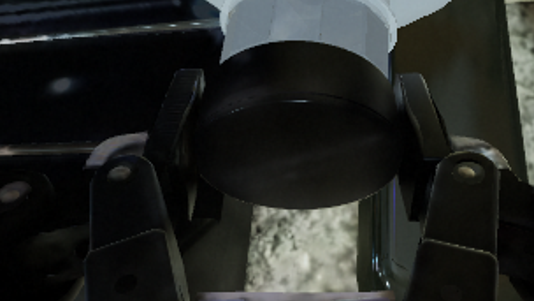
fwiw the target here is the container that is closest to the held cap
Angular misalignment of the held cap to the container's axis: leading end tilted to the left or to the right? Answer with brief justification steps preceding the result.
Leading end at (300, 108)
10 mm back along its center line: (299, 137)
If it were straight, that would be at (297, 141)
The difference has a component of 2.1 px to the right
At about 3.62 px/mm, that's 2.1 / 3.62 = 0.6 mm
Its back end leans asin(0.6 / 10) = 3° that way, so its leading end points to the left
=> left
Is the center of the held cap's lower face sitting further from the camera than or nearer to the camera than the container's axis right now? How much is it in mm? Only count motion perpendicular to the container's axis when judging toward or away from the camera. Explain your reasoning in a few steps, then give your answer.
Leading end at (300, 108), container at (303, 84)
Gap along the axis ≈ 7.7 mm
Pushed straight on, it lands at (302, 84)
Its miss has a component of 0.2 px further from the camera
Scale that way ≈ 1.53 px/mm
Offset = 0.2 / 1.53 = 0.1 mm
=> further, 0.1 mm
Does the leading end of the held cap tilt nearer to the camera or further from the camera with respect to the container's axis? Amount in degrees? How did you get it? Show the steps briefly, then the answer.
If it were straight, the held cap would be seen about 66° from end-on
It's seen about 53° from end-on
Its back end leans 66 - 53 = 13° nearer to the camera, so its leading end points further from the camera
=> further, 13 degrees
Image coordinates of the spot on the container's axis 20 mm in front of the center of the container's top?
(298, 149)
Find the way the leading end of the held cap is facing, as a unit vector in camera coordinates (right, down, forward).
[-0.01, -0.79, 0.62]
